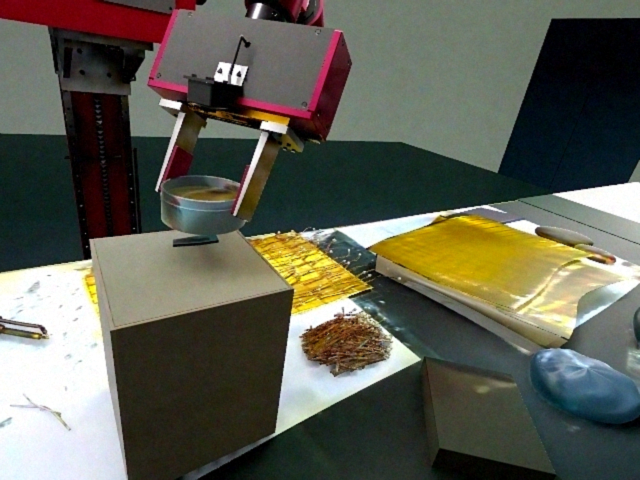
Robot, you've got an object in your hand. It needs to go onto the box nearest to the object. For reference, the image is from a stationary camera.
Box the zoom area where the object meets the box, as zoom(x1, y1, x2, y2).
zoom(10, 50, 380, 420)
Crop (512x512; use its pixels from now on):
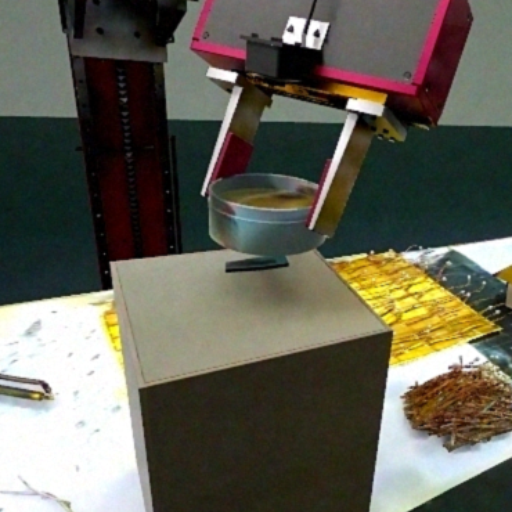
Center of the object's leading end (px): (269, 234)
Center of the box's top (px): (246, 294)
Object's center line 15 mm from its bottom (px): (270, 211)
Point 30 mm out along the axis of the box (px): (245, 250)
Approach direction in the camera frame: [-0.14, 0.90, 0.42]
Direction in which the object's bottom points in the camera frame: [-0.15, 0.90, 0.40]
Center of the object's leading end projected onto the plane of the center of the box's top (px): (269, 280)
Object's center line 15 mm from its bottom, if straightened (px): (269, 211)

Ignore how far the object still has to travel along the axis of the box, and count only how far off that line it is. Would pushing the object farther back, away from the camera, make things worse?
Yes

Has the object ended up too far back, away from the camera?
Yes
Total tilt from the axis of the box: 1.3°
